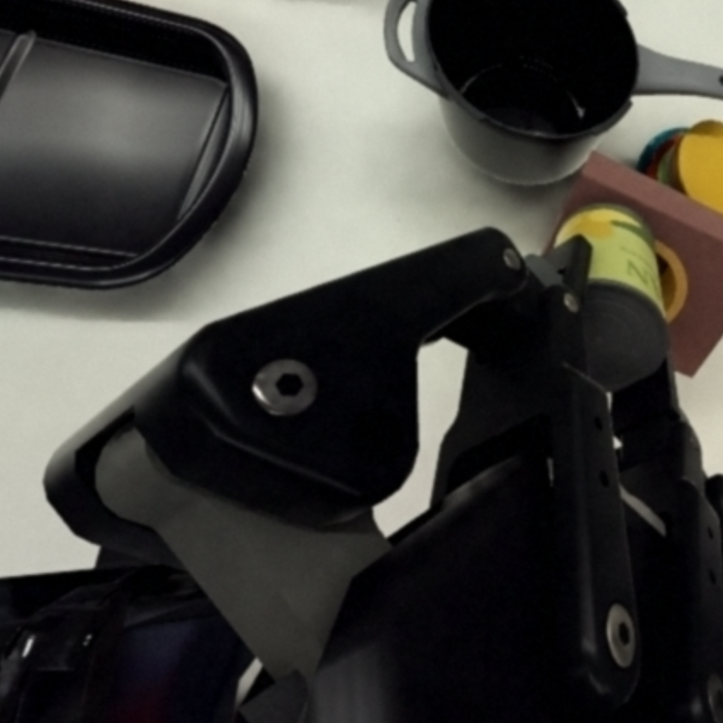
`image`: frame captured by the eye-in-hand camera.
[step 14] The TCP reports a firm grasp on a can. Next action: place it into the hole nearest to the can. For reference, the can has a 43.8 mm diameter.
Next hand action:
Tilt the can's back end 2° to the left and 3° nearer to the camera, pivoting on its leading end. Move the can 11.9 mm to the right and 20.8 mm further from the camera. Then slide it straight in.
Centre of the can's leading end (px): x=604, y=249
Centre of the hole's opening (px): x=627, y=287
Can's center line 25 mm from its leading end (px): x=602, y=280
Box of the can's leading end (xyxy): [554, 203, 655, 291]
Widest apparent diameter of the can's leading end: 100 px
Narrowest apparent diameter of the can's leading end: 88 px
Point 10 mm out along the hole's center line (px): x=627, y=299
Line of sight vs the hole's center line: 30°
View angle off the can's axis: 28°
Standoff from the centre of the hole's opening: 4.9 mm
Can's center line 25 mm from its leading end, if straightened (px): x=600, y=277
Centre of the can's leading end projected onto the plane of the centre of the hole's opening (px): x=605, y=245
